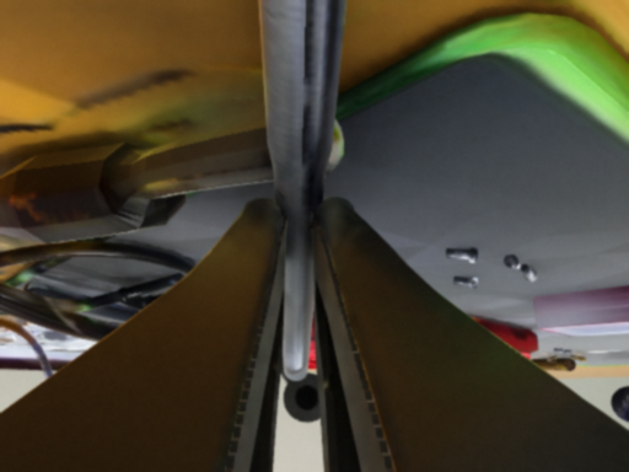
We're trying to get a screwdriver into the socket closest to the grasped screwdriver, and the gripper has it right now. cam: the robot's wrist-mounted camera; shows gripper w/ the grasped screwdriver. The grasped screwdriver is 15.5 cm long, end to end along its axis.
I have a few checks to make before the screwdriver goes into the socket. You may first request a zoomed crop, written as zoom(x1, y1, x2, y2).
zoom(220, 310, 350, 440)
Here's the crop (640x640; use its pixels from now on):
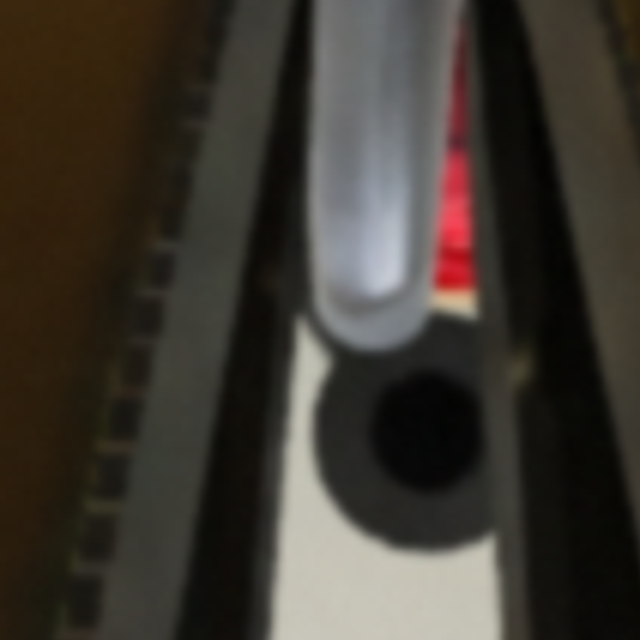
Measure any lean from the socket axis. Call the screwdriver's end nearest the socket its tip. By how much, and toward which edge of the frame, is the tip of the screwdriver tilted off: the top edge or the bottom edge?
13° toward the bottom edge
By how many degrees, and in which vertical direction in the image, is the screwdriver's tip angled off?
13° down
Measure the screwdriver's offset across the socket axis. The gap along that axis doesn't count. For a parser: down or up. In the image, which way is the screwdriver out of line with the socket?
up
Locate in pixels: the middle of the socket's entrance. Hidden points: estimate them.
[429, 430]
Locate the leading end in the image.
[373, 290]
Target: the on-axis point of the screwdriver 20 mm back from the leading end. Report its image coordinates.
[375, 186]
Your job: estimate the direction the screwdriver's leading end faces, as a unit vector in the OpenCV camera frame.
[-0.03, 0.48, 0.87]
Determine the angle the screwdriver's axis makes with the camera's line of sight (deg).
16
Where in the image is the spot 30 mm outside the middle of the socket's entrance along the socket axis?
[449, 428]
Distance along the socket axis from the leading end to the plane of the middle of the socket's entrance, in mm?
Unclear from nearly end-on: about 6 to 26 mm. A side view would help.
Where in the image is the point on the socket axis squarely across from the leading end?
[443, 429]
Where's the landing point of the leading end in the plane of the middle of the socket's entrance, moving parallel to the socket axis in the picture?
[368, 307]
